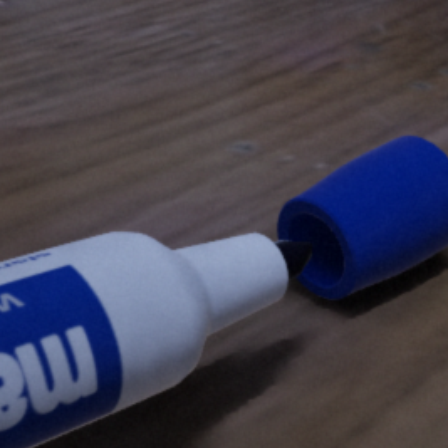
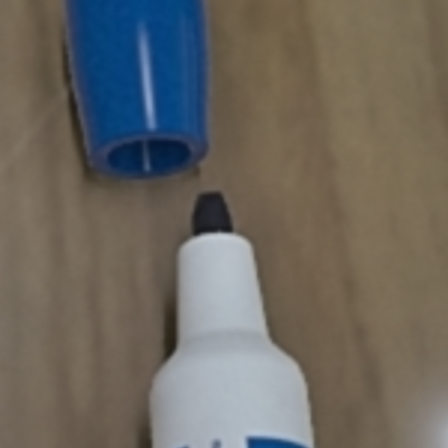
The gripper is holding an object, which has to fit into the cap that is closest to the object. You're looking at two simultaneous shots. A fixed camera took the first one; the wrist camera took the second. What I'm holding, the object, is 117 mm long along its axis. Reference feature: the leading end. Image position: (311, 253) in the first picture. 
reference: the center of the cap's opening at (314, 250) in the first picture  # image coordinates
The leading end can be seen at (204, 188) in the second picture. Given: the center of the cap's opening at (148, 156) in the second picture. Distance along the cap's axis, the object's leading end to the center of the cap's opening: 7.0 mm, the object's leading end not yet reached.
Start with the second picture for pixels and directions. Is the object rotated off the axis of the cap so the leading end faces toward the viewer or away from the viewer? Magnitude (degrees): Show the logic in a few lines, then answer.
Leading end at (204, 188)
20 mm back along its center line: (218, 338)
If it were straight, that would be at (220, 346)
The difference has a component of 6.6 px toward the viewer
At about 2.42 px/mm, that's 6.6 / 2.42 = 2.7 mm
Its rear end leans asin(2.7 / 20) = 8° that way, so its leading end points away from the viewer
=> 8° away
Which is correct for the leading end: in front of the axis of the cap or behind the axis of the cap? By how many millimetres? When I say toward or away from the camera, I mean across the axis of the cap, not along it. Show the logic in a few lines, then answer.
The second picture: leading end at (204, 188), cap at (148, 156)
The first picture: leading end at (311, 253), cap at (314, 250)
Let g be the gap along the axis, d the offset away from the second picture's camera, and s the offset to the right in the second picture
s ≈ 6.4 mm
In the second picture it looks 4.4 mm out along the axis: 0.92 g + 0.38 d - 0.01 s = 4.4
In the first picture it looks 0.1 mm across the axis (down is positive): 0.76 d + 0.65 s = 0.1
Solving: g = 7.1 mm, d = -5.3 mm
=> 5.3 mm in front
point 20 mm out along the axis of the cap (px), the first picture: (203, 310)
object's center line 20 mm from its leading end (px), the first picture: (188, 297)
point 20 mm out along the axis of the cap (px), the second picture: (163, 308)
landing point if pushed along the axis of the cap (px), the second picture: (199, 134)
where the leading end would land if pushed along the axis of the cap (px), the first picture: (348, 233)
